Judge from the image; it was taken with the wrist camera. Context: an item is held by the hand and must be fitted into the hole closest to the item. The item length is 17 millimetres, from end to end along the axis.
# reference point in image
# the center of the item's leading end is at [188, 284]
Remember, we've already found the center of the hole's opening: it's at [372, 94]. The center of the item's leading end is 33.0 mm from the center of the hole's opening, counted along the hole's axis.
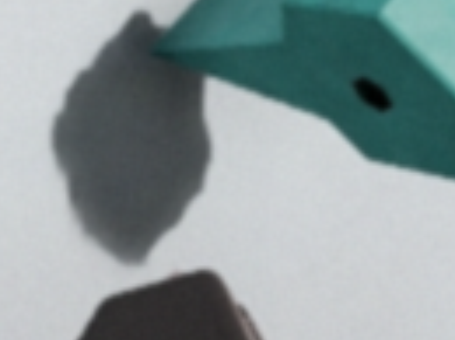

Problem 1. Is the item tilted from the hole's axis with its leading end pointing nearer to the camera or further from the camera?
Nearer
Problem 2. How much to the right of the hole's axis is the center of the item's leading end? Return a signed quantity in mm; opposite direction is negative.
-2.4
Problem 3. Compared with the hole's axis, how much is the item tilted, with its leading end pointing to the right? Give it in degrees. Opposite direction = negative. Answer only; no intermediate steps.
7
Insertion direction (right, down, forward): [0.62, -0.74, 0.26]
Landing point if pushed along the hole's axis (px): [357, 80]
